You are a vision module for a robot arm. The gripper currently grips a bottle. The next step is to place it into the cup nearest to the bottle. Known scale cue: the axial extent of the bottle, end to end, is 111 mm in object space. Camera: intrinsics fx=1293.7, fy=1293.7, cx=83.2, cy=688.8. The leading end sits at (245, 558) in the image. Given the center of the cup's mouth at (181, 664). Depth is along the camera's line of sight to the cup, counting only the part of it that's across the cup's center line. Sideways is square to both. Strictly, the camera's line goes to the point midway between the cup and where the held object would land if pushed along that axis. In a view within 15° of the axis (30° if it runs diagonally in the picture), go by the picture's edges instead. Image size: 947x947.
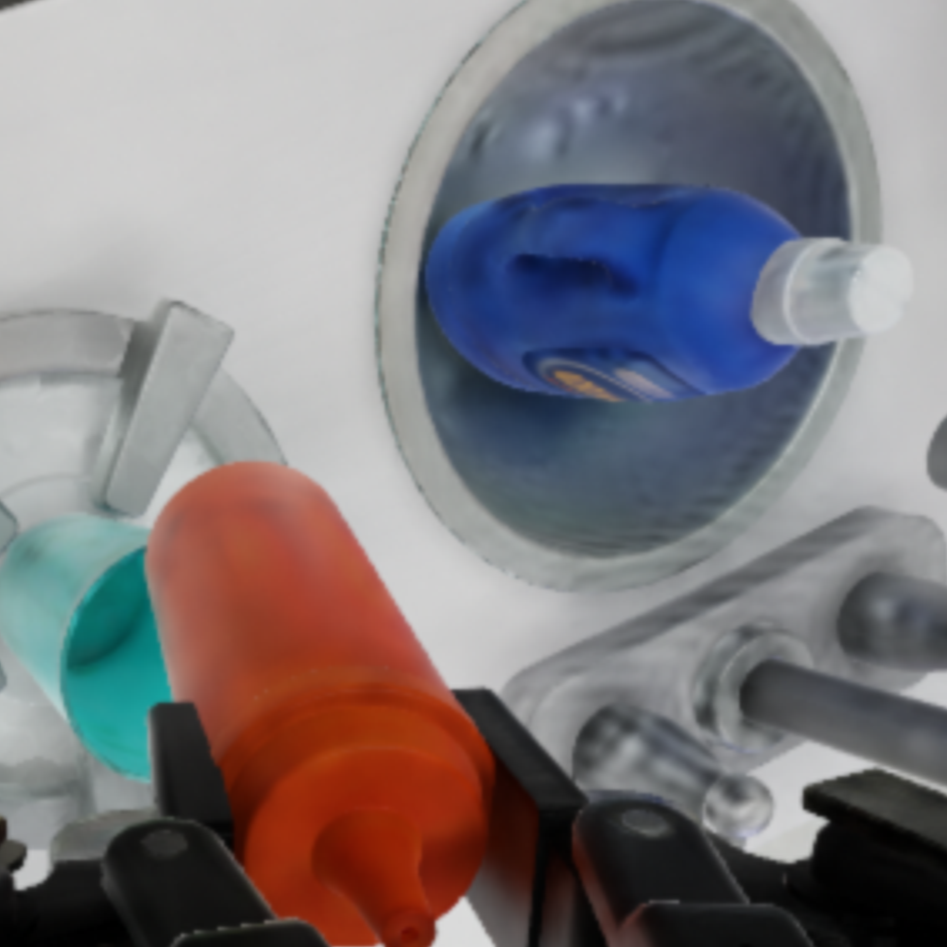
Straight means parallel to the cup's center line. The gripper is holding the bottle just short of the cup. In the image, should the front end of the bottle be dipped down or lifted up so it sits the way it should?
down
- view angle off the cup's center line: 28 degrees
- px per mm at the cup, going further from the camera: 4.7
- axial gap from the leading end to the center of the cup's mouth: 16 mm
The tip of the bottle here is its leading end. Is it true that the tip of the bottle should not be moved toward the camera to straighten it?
No
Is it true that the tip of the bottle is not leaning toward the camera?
Yes
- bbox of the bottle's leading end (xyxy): [145, 458, 346, 650]
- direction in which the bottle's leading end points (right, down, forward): [-0.03, -0.42, 0.91]
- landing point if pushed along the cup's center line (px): (209, 543)
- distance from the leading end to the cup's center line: 24 mm
